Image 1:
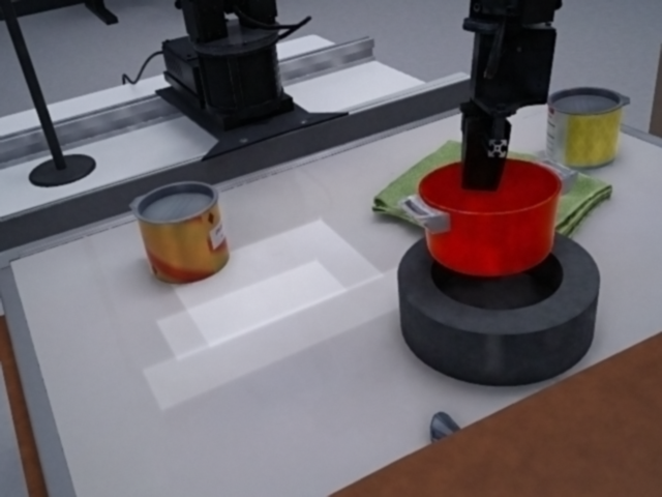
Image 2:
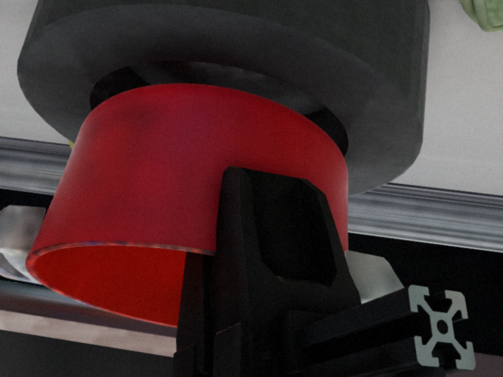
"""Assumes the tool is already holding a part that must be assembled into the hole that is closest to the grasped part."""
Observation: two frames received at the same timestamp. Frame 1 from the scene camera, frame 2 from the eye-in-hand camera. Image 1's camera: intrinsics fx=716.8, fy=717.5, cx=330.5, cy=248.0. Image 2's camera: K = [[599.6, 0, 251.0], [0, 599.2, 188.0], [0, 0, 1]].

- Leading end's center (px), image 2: (216, 150)
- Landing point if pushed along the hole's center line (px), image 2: (222, 119)
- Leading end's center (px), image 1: (489, 248)
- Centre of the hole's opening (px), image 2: (219, 133)
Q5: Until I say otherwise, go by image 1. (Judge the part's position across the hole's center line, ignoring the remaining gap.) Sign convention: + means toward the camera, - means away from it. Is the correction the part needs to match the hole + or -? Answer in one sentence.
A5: The correction is +.
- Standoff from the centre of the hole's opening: 10.9 mm
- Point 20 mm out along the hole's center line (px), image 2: (208, 189)
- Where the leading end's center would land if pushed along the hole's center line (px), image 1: (488, 261)
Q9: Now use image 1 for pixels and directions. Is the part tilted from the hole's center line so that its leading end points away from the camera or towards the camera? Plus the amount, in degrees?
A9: Towards, 4.0°
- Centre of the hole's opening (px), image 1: (495, 270)
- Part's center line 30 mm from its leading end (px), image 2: (200, 242)
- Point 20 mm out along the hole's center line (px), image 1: (496, 244)
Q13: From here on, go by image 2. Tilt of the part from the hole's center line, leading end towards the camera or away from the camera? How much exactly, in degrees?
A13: Away, 4.2°
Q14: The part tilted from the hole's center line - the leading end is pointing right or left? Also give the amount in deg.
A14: Left, 0.7°
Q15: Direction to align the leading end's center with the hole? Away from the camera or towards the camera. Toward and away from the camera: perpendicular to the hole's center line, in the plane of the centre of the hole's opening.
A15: Away
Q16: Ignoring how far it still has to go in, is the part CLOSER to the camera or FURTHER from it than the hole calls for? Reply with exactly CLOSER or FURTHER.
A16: CLOSER
